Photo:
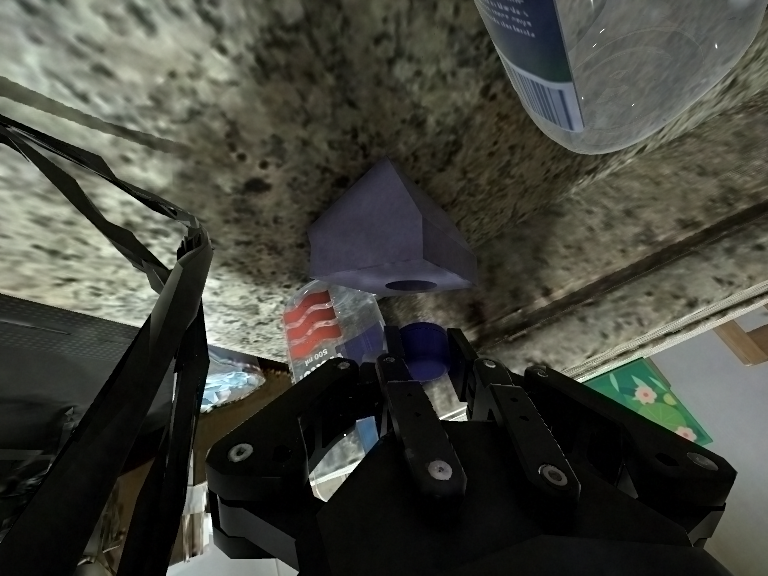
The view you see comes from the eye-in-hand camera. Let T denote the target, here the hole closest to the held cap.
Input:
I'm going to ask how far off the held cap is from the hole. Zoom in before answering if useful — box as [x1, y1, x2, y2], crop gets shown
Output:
[350, 260, 500, 410]
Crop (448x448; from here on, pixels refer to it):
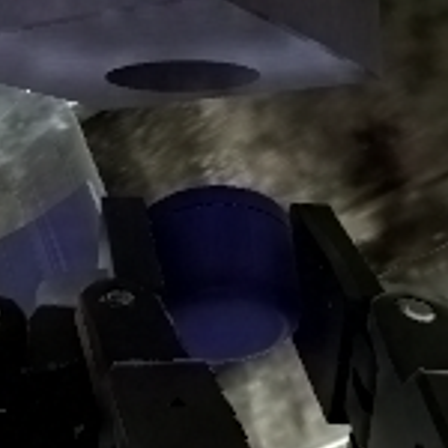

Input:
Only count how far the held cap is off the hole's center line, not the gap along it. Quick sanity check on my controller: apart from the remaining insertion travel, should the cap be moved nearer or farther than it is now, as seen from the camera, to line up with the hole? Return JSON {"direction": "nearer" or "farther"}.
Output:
{"direction": "farther"}

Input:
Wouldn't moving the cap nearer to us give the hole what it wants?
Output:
No

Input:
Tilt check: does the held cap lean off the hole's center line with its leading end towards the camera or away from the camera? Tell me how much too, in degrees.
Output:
away, 32°

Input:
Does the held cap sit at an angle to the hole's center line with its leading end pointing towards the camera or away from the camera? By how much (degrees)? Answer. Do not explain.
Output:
away, 32°

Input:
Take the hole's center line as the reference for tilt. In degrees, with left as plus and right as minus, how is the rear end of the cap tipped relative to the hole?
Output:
-3°

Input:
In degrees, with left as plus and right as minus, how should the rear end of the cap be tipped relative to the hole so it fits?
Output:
+3°
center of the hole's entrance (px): [182, 77]
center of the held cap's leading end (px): [211, 231]
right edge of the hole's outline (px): [260, 76]
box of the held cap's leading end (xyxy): [134, 184, 289, 272]
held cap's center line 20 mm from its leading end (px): [220, 327]
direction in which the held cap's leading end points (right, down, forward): [0.01, -0.72, 0.69]
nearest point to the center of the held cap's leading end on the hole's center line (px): [183, 232]
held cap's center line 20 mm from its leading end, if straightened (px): [213, 340]
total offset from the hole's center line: 11 mm
